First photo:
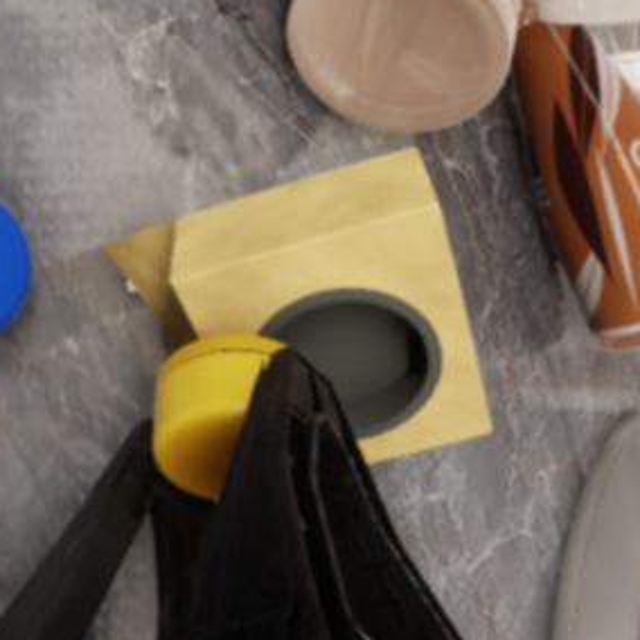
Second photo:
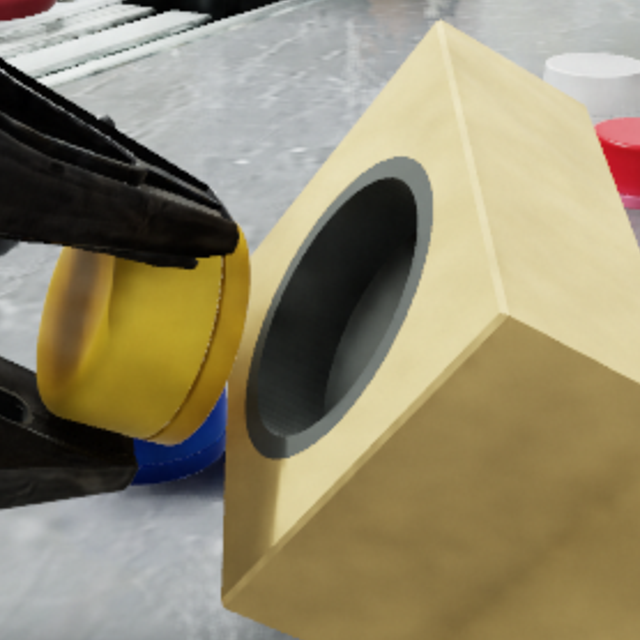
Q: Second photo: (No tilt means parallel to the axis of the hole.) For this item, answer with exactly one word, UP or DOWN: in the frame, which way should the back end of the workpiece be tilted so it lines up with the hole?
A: UP

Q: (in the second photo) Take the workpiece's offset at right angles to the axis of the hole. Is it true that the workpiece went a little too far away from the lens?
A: Yes

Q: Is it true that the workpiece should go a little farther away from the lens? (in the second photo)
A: No

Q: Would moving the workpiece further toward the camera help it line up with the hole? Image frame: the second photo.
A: Yes

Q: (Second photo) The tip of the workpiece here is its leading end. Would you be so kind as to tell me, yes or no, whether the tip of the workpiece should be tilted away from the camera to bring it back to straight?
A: No

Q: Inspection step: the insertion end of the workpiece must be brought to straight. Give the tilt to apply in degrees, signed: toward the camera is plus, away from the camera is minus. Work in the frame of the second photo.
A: 5°

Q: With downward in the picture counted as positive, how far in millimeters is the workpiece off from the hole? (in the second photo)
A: +10.2 mm

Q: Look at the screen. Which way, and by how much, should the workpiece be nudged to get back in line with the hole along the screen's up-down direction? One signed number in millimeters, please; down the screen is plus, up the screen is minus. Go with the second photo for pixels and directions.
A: -10.2 mm
